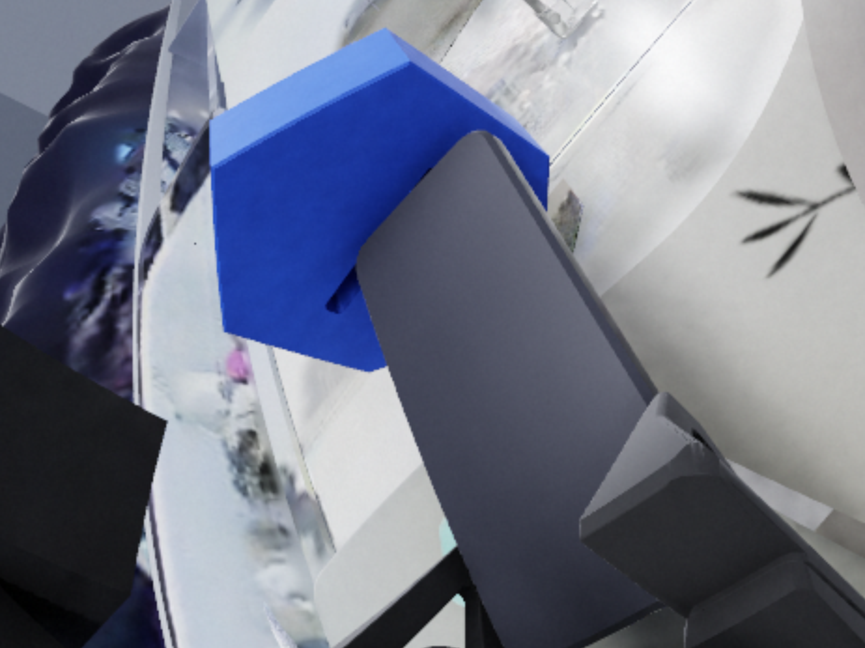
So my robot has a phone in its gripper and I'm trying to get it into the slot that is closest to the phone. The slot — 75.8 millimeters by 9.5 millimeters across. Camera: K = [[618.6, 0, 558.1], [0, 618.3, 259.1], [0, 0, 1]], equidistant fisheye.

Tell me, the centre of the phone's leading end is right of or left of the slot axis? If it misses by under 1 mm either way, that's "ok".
Right
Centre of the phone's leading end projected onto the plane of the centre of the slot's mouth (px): x=413, y=188
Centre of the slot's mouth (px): x=382, y=244
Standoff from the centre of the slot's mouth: 3.7 mm
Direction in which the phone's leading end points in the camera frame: [-0.43, -0.71, 0.55]
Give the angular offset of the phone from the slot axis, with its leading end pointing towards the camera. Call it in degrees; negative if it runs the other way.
7
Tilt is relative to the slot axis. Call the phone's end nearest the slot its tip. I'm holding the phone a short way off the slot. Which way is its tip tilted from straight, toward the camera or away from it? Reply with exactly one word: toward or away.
toward
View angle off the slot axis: 40°
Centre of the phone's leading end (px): x=416, y=193
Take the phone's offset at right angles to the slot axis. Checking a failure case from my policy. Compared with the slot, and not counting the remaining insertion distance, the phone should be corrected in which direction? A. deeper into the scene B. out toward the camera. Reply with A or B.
A
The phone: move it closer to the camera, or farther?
Farther
